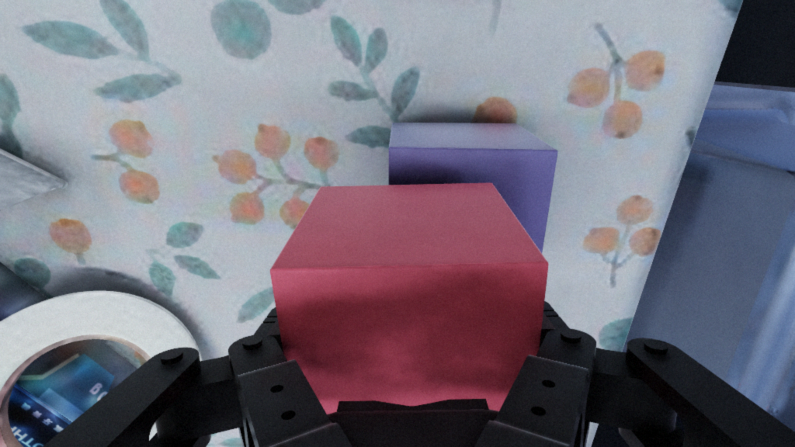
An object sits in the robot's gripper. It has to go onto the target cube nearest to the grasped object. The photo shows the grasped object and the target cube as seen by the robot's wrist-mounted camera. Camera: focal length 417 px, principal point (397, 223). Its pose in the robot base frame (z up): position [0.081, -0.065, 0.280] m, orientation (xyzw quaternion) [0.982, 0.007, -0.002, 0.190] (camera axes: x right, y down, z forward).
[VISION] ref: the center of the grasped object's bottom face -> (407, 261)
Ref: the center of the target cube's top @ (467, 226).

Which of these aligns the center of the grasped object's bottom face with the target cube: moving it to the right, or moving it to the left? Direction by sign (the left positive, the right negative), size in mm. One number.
-29
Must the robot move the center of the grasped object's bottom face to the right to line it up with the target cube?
Yes
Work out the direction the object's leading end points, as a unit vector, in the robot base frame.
[0.00, 0.00, -1.00]
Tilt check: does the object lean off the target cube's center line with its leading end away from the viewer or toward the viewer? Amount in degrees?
0°
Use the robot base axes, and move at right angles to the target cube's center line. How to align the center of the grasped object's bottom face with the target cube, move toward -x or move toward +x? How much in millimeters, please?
27 mm +x
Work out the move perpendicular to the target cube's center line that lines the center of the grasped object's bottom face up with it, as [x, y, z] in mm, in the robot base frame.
[26.5, 12.4, 0.0]
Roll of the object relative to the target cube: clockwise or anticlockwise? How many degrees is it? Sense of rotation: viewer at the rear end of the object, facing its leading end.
3° anticlockwise
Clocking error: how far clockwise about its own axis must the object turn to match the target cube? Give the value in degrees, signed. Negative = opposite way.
3
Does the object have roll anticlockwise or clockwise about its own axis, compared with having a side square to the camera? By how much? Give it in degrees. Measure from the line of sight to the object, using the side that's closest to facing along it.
0°
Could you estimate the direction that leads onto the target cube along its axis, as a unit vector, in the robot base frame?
[0.00, 0.00, -1.00]
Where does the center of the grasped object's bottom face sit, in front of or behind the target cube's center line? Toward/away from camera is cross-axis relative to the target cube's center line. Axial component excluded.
Behind
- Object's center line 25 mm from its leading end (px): (408, 291)
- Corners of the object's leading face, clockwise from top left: (319, 186), (493, 181), (484, 327), (334, 330)
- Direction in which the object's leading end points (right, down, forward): [0.01, -0.37, 0.93]
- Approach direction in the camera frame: [0.01, -0.37, 0.93]
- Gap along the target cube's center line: 11 mm
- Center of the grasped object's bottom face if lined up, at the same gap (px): (471, 236)
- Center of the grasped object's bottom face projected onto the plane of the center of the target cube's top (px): (407, 251)
